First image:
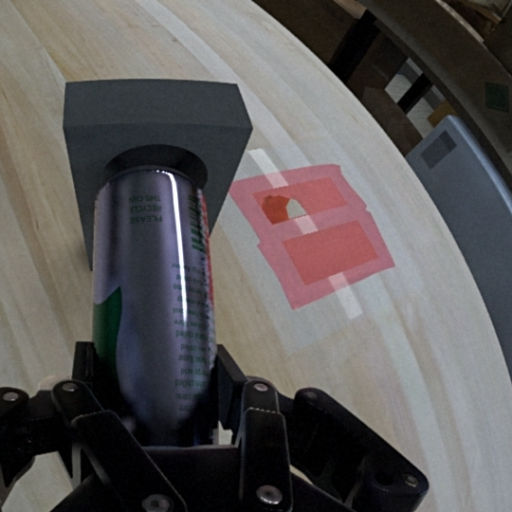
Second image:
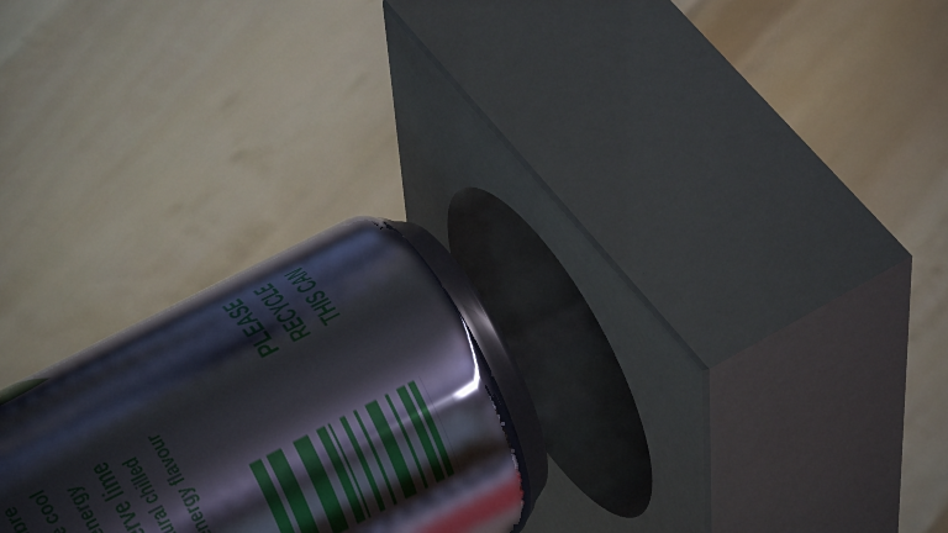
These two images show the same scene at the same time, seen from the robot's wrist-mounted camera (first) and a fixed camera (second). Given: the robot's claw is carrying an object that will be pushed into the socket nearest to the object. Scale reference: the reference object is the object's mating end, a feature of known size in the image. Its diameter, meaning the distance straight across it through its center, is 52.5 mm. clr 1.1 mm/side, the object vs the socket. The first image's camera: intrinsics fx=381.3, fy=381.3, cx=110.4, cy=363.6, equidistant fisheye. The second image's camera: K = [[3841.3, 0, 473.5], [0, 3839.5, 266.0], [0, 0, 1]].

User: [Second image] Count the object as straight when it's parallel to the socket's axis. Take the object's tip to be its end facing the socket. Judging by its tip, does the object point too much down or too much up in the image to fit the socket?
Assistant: down
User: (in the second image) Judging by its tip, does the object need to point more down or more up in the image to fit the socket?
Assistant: up
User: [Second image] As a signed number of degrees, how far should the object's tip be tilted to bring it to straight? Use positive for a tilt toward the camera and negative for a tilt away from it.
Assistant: -2°
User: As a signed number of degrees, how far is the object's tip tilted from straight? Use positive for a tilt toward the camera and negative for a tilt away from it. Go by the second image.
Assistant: +2°
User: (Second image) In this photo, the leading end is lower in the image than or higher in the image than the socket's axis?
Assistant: Higher
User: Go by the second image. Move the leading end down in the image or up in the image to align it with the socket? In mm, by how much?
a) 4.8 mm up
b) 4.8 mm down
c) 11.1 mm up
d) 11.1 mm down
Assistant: b
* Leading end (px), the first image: [149, 192]
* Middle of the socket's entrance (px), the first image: [154, 180]
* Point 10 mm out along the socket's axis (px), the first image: [156, 195]
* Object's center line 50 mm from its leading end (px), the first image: [152, 286]
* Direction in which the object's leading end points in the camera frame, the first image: [0.01, -0.99, 0.17]
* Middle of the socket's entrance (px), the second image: [547, 353]
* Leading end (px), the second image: [472, 356]
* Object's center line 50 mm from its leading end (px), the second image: [170, 510]
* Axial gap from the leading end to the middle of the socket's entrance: 10.5 mm
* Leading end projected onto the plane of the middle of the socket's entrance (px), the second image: [533, 323]
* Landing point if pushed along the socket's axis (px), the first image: [147, 176]
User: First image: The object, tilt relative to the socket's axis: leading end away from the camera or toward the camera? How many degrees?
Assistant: Toward, 1 degree
